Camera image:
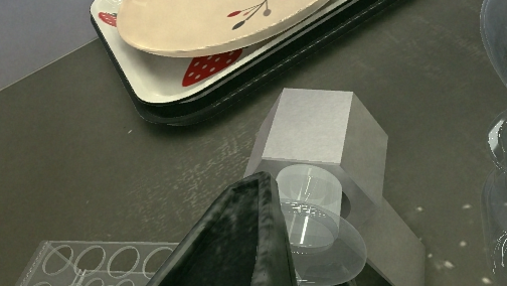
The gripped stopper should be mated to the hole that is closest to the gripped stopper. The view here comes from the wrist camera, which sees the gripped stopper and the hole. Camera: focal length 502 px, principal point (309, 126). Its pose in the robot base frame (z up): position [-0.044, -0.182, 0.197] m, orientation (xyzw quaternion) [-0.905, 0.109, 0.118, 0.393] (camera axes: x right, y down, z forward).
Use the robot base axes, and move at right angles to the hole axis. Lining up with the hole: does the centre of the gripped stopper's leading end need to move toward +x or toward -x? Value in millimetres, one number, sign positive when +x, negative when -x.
-3.7

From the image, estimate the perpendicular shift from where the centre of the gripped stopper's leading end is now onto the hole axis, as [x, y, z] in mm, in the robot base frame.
[-3.7, 1.1, -9.3]

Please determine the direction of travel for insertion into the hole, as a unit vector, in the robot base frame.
[0.29, 0.96, 0.00]

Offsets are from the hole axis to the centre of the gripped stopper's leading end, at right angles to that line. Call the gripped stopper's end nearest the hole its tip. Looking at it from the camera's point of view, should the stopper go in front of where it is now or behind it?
behind

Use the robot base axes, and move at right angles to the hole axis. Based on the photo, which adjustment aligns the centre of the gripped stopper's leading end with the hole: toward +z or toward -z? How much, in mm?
9.3 mm -z

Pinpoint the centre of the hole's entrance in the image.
(306, 202)

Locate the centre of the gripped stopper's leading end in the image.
(309, 186)

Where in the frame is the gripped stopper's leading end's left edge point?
(276, 178)

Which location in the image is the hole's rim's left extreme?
(263, 192)

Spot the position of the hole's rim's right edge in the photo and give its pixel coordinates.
(350, 211)

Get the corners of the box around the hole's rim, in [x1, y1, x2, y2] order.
[263, 174, 350, 226]

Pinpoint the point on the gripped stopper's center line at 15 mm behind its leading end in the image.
(298, 229)

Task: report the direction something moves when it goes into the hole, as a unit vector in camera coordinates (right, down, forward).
[0.18, -0.72, 0.67]

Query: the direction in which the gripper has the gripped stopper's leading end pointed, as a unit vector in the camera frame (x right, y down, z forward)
[0.19, -0.71, 0.68]

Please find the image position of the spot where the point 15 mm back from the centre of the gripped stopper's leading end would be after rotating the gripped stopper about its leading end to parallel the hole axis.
(299, 229)

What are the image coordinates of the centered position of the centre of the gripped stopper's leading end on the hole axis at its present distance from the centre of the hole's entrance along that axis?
(306, 204)

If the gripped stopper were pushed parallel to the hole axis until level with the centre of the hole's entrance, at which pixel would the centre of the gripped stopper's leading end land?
(309, 183)

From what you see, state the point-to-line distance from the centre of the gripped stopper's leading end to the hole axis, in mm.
10.1
